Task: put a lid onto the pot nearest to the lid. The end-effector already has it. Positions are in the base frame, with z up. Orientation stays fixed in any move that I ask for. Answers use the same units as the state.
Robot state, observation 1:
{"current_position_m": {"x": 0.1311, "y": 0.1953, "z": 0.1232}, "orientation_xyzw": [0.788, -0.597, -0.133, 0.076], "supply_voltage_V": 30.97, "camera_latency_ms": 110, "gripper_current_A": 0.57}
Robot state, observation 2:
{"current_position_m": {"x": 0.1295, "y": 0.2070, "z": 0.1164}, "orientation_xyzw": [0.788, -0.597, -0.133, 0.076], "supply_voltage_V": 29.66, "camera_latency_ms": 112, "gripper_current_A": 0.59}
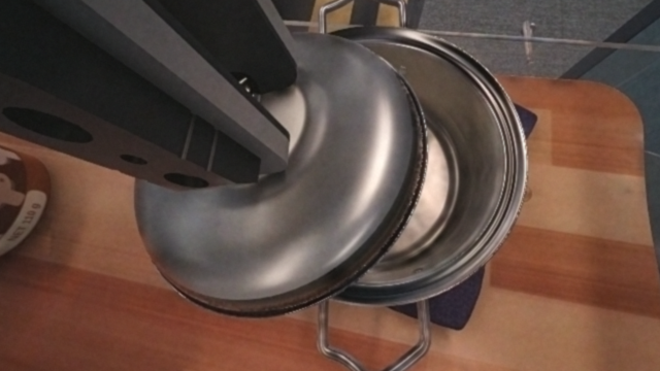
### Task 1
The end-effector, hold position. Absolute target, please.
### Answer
{"x": 0.1295, "y": 0.2070, "z": 0.1164}
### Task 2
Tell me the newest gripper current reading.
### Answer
0.59 A
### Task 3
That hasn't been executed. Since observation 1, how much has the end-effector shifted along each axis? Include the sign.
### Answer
{"x": -0.0016, "y": 0.0117, "z": -0.0068}
